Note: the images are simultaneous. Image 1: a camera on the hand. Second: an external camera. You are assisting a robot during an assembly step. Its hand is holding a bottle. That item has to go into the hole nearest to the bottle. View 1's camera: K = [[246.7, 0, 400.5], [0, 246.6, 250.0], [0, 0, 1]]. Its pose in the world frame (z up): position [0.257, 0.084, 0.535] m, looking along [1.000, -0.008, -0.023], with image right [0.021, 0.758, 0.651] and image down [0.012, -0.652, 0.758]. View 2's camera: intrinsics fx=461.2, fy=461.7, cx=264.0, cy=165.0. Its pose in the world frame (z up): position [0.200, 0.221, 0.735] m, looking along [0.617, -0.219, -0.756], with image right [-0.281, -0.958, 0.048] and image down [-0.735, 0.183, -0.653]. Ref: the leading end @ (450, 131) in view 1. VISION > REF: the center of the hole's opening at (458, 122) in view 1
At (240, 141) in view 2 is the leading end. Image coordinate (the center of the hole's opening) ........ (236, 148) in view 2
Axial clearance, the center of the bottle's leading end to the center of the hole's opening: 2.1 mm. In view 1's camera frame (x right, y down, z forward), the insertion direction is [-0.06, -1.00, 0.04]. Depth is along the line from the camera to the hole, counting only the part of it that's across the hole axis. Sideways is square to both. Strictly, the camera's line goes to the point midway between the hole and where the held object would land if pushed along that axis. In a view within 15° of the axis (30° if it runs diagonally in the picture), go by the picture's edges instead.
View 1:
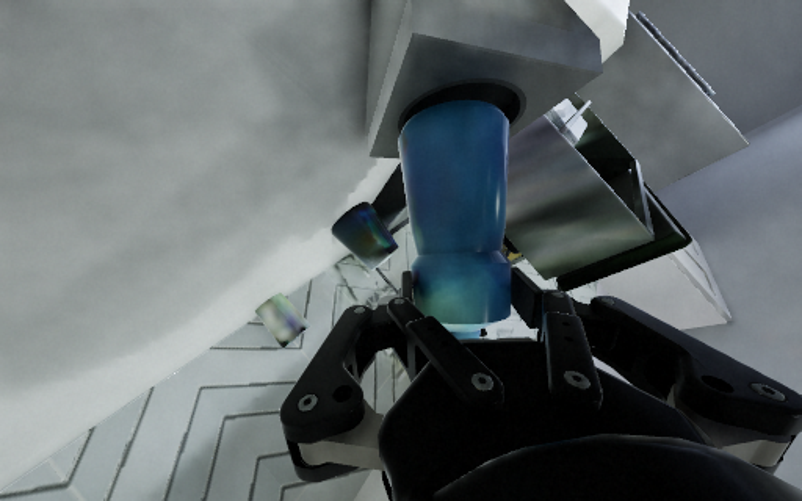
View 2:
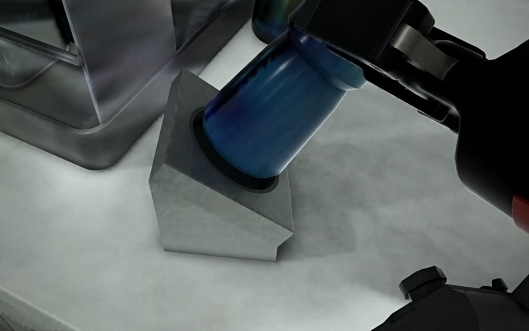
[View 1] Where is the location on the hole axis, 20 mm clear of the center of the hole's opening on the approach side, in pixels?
(460, 152)

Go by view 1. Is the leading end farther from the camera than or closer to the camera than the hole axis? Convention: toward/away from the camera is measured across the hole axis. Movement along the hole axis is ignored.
farther

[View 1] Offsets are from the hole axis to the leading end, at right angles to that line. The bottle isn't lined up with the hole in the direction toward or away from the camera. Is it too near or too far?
Too far

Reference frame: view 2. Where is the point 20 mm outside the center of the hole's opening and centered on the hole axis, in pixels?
(253, 130)

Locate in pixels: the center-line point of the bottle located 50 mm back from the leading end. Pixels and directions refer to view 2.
(285, 94)

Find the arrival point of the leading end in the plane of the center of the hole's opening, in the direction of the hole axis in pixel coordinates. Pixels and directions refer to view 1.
(450, 128)

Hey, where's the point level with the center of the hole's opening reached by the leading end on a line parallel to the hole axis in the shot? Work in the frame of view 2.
(238, 143)

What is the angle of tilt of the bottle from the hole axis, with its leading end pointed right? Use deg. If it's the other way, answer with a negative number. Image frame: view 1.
1

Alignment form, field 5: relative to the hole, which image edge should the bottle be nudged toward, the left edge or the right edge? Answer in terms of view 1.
Right edge

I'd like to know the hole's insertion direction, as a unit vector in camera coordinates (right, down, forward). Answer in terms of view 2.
[-0.63, 0.61, 0.48]
